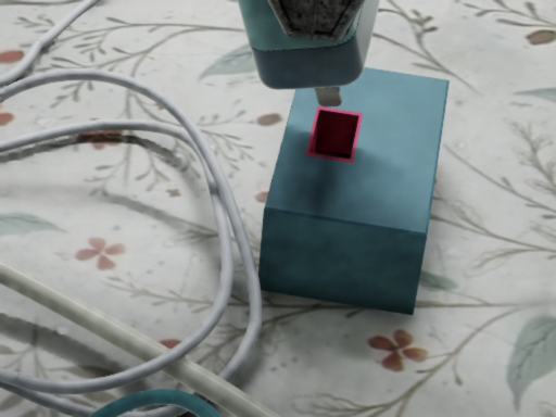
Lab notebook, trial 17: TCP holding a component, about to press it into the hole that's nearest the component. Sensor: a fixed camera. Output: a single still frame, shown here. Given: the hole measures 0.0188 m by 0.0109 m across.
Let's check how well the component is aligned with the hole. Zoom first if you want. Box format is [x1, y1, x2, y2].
[210, 0, 410, 200]
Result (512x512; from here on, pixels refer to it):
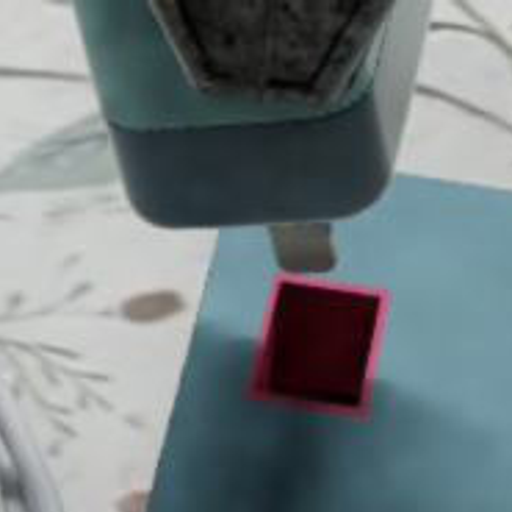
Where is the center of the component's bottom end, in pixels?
x=320, y=231
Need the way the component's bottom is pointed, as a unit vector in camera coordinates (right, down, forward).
[0.22, 0.73, 0.65]
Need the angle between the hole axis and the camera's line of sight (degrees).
51
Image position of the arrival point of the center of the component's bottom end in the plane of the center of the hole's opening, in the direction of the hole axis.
x=308, y=340
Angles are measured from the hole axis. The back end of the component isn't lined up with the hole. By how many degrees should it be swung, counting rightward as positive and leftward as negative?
+16°
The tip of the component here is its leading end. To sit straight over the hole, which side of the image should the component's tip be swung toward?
Left
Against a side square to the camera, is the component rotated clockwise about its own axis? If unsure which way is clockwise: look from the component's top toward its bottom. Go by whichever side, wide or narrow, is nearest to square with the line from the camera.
yes
